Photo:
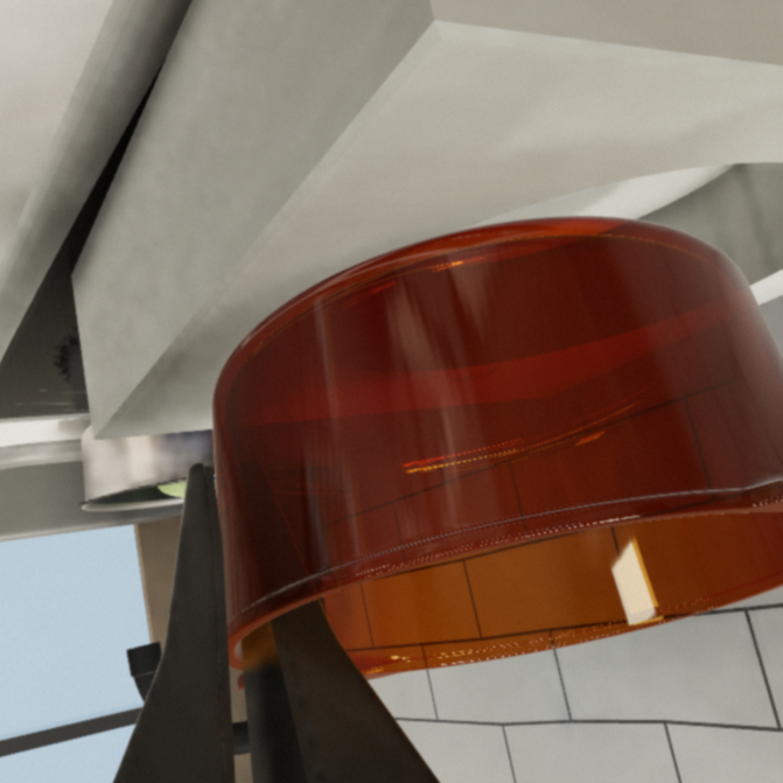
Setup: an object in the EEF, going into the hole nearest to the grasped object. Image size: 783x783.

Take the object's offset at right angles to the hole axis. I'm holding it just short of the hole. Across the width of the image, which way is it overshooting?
To the left.
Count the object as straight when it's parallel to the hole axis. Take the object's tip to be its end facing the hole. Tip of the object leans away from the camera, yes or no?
Yes
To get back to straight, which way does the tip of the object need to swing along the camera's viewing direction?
Toward the camera
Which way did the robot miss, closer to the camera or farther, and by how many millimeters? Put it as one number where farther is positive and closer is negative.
-5 mm
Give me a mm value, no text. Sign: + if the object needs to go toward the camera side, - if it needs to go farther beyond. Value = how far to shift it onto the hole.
-5
